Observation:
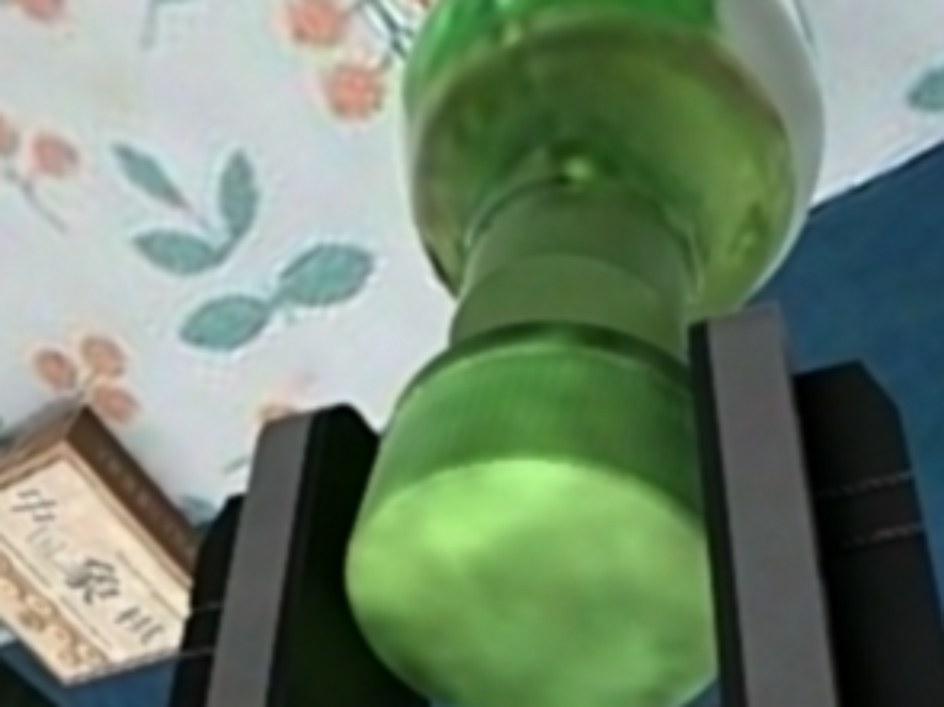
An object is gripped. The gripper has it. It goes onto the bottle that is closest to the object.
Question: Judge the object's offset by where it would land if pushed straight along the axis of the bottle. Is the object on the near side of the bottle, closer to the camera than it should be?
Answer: Yes
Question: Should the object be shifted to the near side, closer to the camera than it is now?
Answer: No
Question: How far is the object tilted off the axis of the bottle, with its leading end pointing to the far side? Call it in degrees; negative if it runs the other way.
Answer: 1
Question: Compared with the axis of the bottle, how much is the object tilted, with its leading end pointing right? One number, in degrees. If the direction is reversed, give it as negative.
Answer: 0
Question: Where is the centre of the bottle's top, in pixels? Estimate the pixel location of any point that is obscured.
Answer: [564, 359]
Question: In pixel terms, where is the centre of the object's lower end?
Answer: [563, 472]
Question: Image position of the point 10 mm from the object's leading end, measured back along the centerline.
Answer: [550, 554]
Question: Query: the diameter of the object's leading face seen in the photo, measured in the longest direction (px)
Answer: 362
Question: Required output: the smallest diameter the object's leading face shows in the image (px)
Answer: 278
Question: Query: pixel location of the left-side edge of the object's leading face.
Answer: [386, 441]
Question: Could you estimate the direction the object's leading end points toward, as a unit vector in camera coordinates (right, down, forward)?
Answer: [0.11, -0.60, 0.80]
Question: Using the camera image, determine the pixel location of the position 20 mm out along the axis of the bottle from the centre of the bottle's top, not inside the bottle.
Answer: [541, 485]
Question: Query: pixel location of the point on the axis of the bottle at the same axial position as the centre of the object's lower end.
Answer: [532, 533]
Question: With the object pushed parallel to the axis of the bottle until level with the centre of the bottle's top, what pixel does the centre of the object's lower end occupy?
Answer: [591, 301]
